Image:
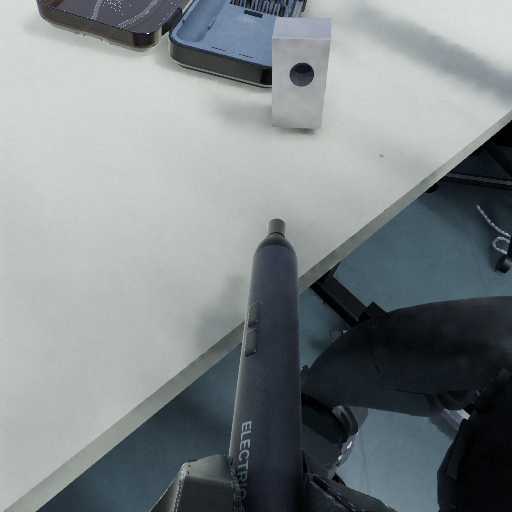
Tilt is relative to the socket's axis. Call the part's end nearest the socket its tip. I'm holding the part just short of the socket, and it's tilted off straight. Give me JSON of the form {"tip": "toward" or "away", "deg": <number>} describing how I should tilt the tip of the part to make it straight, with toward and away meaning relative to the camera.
{"tip": "toward", "deg": 15}
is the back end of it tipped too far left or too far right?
right
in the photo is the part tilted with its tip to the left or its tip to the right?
left
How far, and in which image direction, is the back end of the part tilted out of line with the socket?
2° to the right
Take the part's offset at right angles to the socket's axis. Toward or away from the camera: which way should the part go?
Toward the camera
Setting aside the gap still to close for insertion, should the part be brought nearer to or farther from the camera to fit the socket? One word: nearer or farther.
nearer
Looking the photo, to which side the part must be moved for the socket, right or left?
Right
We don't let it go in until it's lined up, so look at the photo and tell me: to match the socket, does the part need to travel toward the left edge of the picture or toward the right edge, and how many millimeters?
Toward the right edge, 4.6 mm
